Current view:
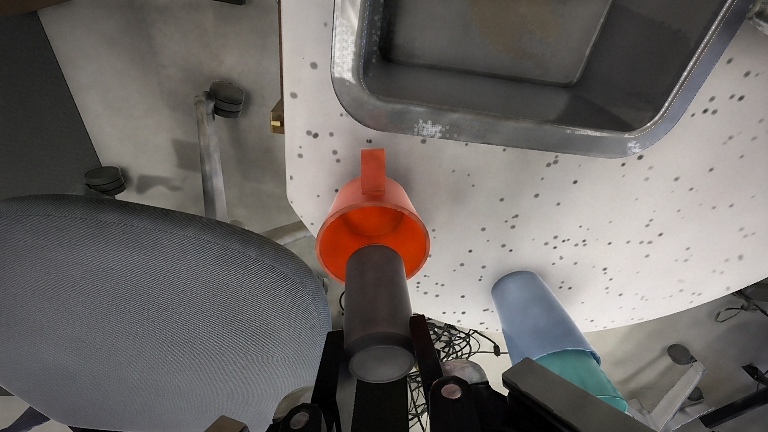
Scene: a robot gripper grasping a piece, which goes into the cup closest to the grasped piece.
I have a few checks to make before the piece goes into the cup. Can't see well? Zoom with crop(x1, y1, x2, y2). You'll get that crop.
crop(220, 180, 470, 430)
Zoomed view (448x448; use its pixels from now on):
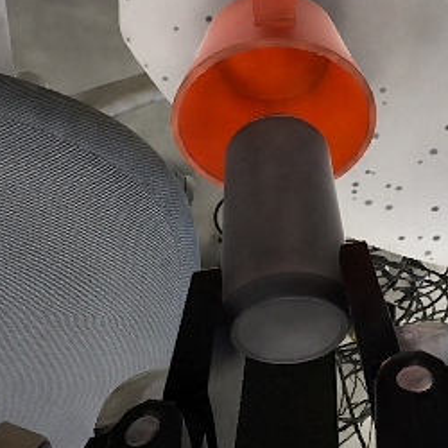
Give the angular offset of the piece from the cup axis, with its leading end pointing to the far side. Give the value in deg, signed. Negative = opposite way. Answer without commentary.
1
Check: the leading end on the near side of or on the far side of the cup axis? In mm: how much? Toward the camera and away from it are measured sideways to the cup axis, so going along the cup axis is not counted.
Far side, 0.1 mm
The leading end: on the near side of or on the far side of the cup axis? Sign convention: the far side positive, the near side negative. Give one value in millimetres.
0.1
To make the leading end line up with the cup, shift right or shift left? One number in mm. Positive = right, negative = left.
-0.3
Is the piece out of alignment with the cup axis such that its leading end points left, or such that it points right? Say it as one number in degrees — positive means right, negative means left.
-1
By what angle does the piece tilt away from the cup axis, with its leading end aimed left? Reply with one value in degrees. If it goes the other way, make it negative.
1
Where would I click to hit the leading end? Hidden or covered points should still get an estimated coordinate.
[276, 147]
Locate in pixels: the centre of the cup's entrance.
[274, 126]
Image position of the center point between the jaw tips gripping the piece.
[288, 286]
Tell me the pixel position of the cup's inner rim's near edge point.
[271, 47]
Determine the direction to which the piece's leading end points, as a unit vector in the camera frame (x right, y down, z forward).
[-0.07, -0.56, 0.83]
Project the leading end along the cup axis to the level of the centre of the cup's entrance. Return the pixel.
[275, 127]
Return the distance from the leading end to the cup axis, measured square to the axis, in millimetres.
0.3 mm
